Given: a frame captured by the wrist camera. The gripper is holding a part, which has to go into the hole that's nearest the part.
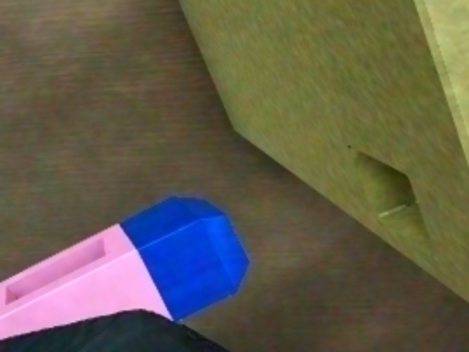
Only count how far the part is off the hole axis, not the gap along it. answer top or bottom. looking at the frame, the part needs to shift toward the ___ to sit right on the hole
bottom
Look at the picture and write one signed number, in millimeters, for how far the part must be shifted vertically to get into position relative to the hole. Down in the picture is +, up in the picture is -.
+4.5 mm
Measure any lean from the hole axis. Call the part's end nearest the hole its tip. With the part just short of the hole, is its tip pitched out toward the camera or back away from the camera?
Back away from the camera
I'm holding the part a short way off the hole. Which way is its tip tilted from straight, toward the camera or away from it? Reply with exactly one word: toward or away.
away
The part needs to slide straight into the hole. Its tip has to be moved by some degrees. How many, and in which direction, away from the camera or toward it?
6.0 degrees, toward the camera.
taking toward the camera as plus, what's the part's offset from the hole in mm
+4.9 mm
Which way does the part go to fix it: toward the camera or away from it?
Away from the camera, 4.9 mm.
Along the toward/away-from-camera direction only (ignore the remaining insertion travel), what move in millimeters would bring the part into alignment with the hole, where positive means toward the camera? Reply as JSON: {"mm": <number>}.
{"mm": -4.9}
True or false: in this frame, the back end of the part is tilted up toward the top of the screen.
False
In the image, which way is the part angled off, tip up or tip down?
Tip up
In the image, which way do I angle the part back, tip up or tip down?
Tip down
